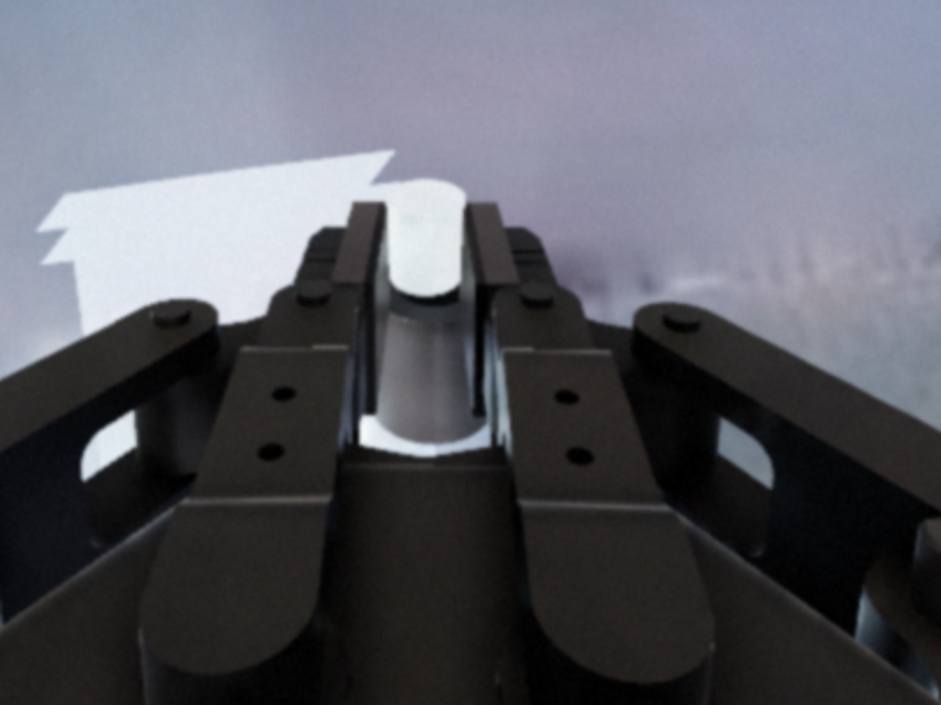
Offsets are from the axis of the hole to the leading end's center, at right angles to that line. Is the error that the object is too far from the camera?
No

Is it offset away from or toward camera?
Toward

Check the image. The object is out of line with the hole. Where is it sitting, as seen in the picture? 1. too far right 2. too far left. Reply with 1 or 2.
2

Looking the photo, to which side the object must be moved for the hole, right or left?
Right

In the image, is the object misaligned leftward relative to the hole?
Yes
